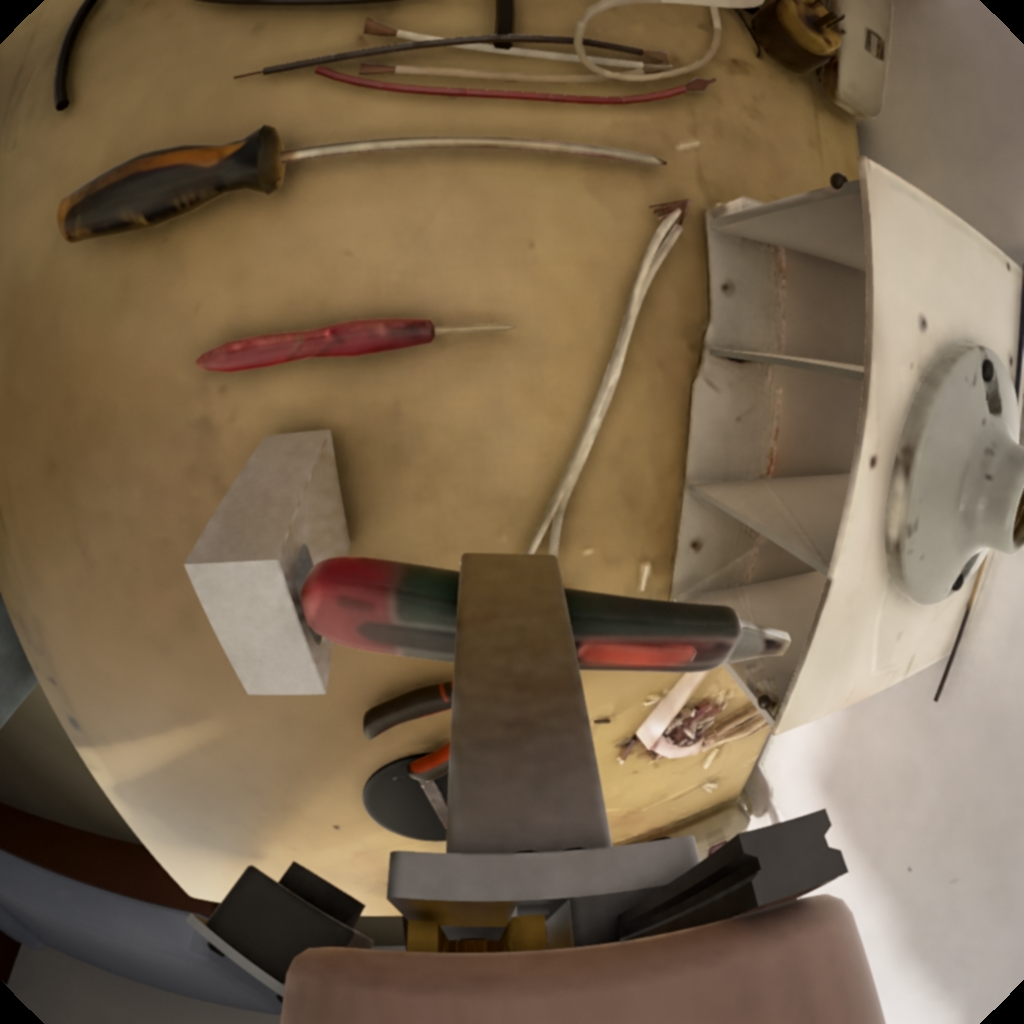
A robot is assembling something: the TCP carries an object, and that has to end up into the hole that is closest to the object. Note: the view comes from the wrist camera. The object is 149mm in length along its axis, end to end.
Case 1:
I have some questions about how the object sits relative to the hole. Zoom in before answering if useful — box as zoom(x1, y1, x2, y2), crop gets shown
zoom(150, 320, 660, 830)
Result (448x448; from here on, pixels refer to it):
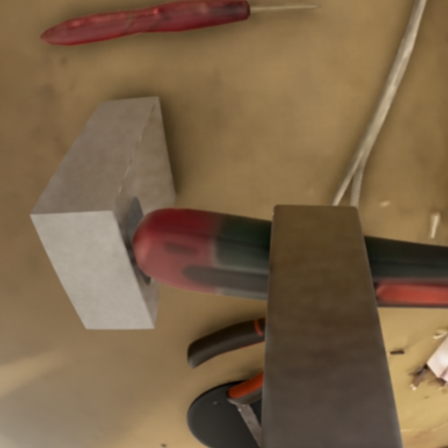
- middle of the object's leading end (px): (142, 243)
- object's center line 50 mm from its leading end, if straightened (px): (283, 233)
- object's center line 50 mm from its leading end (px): (283, 263)

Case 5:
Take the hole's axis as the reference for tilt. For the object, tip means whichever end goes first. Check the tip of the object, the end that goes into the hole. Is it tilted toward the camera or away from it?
Away from it

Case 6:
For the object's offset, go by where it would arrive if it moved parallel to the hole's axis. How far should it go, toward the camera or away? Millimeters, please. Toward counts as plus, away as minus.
-7.9 mm

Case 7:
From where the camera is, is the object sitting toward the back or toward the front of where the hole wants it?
front

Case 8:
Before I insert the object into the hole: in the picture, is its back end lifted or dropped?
Dropped

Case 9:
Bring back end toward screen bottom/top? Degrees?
Toward screen top, 11°
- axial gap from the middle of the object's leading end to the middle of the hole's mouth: 2.6 mm
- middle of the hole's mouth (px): (141, 242)
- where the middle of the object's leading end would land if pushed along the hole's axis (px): (135, 243)
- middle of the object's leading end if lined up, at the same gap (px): (148, 241)
